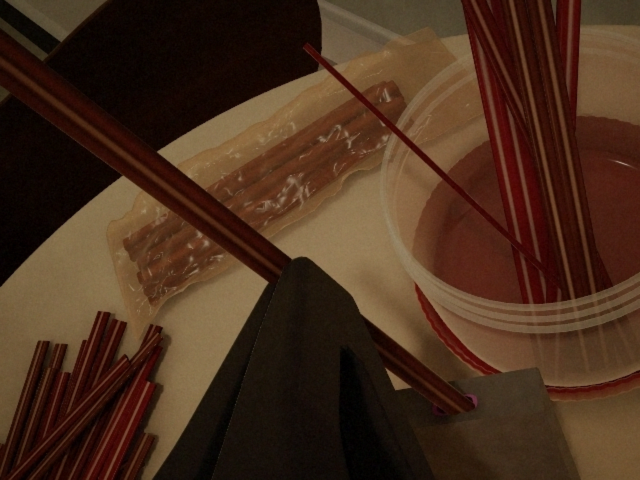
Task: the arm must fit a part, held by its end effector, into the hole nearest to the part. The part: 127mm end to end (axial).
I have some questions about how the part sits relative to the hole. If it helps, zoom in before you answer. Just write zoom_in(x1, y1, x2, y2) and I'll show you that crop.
zoom_in(380, 260, 560, 440)
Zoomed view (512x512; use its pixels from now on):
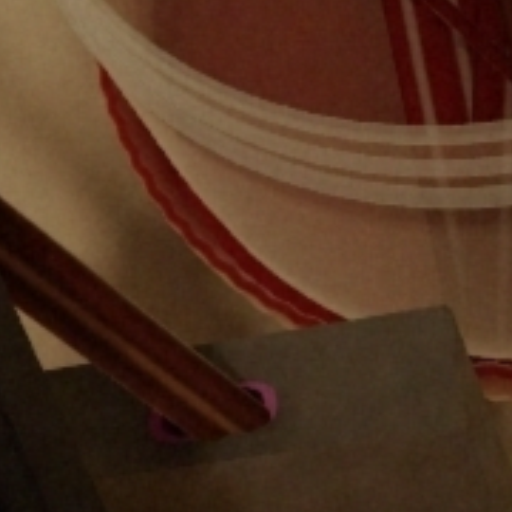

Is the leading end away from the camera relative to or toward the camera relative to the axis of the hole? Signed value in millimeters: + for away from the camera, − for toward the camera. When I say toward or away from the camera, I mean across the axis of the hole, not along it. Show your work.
Leading end at [231, 424], hole at [212, 412]
Gap along the axis ≈ 1.2 mm
Pushed straight in, it lands at [236, 433]
Its miss has a component of 30.1 px toward the camera
Scale that way ≈ 11.45 px/mm
Offset = 30.1 / 11.45 = 2.6 mm
So: -2.6

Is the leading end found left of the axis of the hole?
No

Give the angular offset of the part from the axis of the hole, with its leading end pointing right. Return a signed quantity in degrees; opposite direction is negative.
+14

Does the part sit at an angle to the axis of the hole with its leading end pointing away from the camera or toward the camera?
Away

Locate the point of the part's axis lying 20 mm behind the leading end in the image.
[94, 319]

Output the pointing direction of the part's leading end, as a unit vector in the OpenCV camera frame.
[0.58, 0.49, 0.65]

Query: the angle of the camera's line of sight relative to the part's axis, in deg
33°

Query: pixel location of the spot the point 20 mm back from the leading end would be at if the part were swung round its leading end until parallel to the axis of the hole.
[145, 257]
